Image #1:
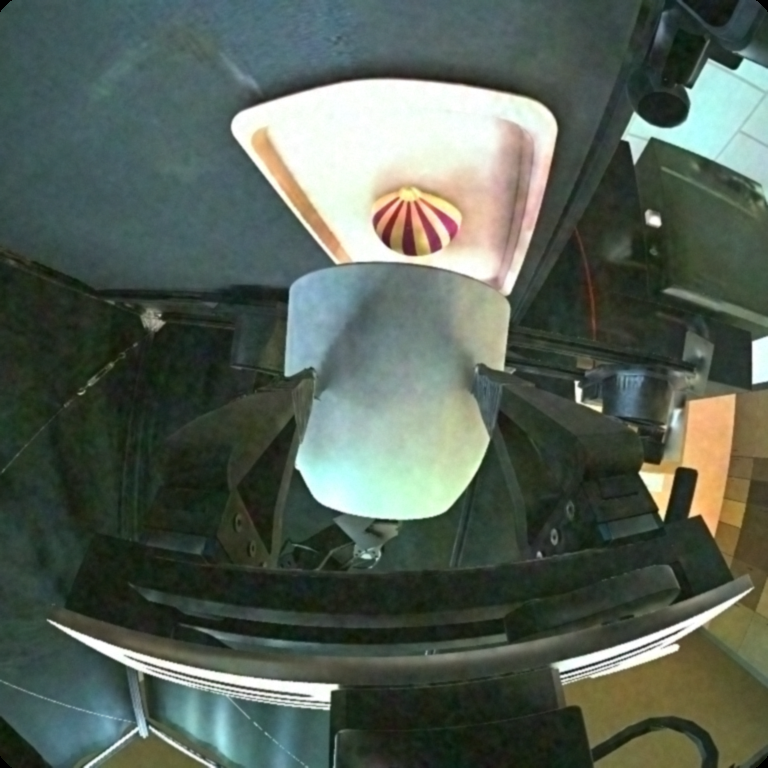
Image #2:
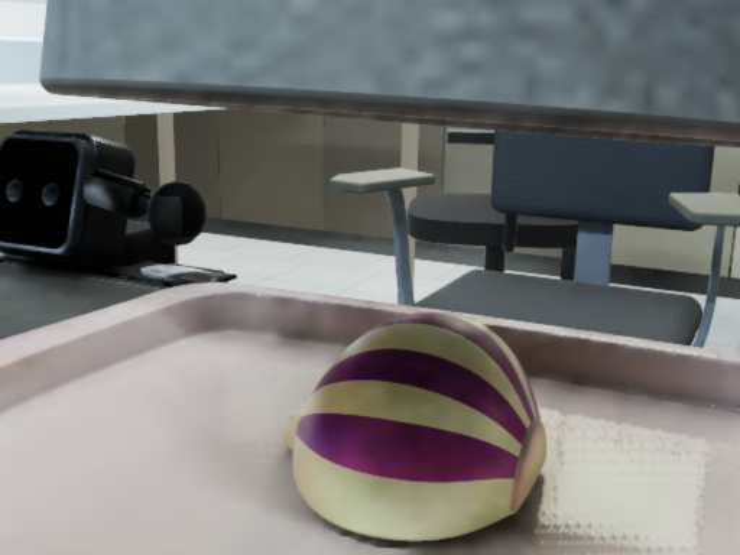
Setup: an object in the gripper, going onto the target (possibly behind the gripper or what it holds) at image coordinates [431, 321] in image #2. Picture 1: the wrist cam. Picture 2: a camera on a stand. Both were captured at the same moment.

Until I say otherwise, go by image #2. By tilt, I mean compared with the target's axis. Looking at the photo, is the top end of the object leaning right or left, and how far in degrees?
Right, 2°
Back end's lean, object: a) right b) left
a
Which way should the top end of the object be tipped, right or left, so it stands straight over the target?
It should be tipped left.
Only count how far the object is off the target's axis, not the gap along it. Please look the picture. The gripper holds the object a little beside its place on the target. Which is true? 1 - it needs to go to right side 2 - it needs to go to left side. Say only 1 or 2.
1
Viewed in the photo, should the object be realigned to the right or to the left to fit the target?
Right
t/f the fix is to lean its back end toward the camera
true
